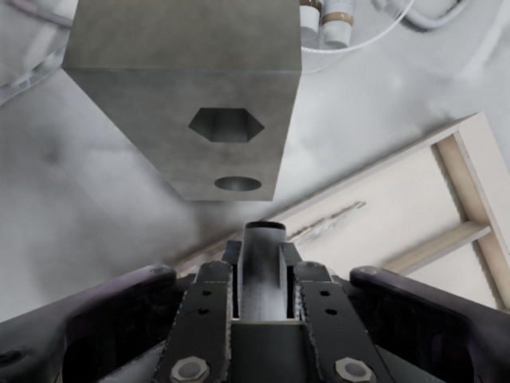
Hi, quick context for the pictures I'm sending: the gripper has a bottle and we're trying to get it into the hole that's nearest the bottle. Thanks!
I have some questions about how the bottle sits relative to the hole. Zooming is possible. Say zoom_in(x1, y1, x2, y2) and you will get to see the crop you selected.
zoom_in(150, 90, 410, 350)
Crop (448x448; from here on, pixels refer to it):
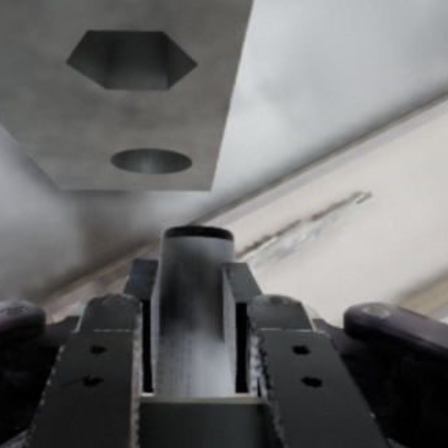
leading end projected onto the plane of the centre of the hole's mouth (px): (198, 155)
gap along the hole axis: 26 mm
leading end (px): (198, 231)
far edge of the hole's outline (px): (152, 174)
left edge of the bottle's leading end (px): (162, 229)
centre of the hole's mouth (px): (151, 162)
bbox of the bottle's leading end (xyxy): [162, 224, 234, 236]
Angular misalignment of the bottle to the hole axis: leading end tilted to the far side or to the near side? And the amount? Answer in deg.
0°
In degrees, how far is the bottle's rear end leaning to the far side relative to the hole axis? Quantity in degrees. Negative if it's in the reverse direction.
0
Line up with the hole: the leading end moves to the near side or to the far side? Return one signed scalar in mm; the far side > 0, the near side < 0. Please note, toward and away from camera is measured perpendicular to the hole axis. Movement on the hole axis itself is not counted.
+9
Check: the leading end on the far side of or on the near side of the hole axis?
near side
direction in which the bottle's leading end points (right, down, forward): [0.04, -0.96, 0.28]
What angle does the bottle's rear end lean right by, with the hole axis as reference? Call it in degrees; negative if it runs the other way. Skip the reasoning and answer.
-1
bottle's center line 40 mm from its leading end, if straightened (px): (197, 363)
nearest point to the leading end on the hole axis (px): (148, 234)
